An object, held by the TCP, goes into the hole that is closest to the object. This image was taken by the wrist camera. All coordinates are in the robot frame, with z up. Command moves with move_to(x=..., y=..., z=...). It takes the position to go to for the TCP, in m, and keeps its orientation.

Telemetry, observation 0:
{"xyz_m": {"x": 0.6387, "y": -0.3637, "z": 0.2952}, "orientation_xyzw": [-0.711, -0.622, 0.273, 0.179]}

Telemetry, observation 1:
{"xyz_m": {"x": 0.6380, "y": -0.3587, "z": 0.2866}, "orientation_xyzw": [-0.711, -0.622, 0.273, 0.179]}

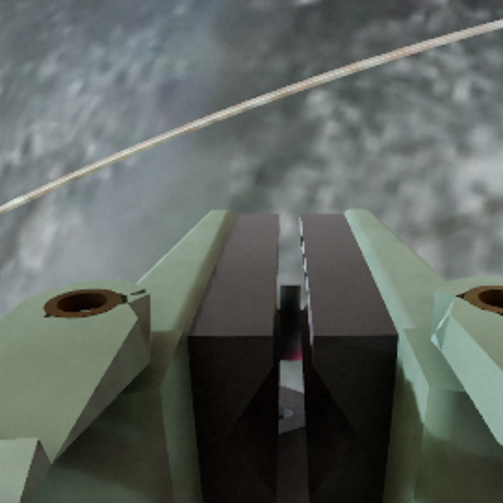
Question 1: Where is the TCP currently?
{"x": 0.6380, "y": -0.3587, "z": 0.2866}
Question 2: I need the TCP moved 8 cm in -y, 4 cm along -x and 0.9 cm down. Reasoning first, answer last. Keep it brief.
Now at {"x": 0.6380, "y": -0.3587, "z": 0.2866}
Move by {"x": -0.0400, "y": -0.0800, "z": -0.0090}
x: 0.6380 - 0.0400 = 0.5980
y: -0.3587 - 0.0800 = -0.4387
z: 0.2866 - 0.0090 = 0.2776
So: move_to(x=0.5980, y=-0.4387, z=0.2776)
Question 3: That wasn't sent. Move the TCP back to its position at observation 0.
move_to(x=0.6387, y=-0.3637, z=0.2952)
